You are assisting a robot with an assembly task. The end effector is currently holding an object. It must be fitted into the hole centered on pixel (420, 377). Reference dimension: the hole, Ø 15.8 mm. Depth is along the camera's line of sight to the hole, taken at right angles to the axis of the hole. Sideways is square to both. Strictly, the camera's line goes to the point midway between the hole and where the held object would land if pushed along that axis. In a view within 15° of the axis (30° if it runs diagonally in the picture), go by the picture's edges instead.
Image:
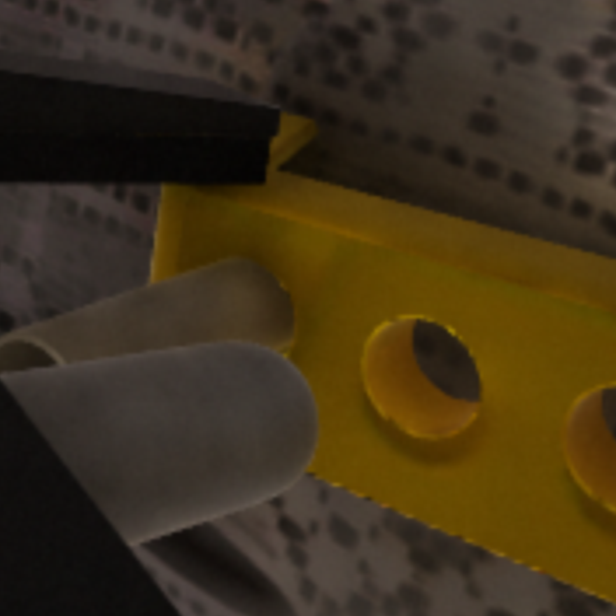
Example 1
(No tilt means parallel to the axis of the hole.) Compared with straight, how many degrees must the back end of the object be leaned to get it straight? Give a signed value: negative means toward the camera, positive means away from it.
-3°
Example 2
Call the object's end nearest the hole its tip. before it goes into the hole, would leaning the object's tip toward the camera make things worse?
yes
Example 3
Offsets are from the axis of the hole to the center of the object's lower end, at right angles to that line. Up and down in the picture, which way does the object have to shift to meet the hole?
Down
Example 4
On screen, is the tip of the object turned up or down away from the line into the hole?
down
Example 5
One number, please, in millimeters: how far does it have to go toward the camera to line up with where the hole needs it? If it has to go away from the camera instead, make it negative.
-9.2 mm
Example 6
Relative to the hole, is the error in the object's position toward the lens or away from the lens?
Toward the lens
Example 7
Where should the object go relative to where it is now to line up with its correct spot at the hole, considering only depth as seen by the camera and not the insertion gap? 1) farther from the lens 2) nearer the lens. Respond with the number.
1
